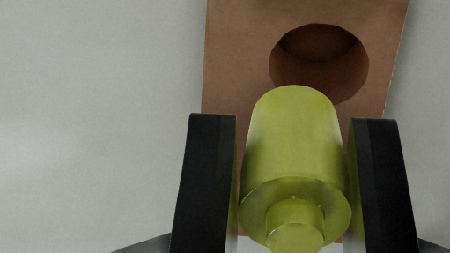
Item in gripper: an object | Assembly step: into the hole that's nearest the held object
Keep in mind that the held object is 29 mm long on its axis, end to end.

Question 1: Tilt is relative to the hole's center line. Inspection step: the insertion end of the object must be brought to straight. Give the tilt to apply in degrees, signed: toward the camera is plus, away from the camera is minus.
-3°
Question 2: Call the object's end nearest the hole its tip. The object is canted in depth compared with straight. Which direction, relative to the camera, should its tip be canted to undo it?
Away from the camera
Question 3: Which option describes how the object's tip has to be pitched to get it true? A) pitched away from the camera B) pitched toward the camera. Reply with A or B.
A
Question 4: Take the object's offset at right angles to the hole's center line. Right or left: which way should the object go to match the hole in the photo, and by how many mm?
Right, 5 mm
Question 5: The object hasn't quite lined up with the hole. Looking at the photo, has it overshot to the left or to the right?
It has overshot to the left.
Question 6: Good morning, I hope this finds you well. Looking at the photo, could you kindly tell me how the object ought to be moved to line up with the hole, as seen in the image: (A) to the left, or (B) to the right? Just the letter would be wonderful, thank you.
B
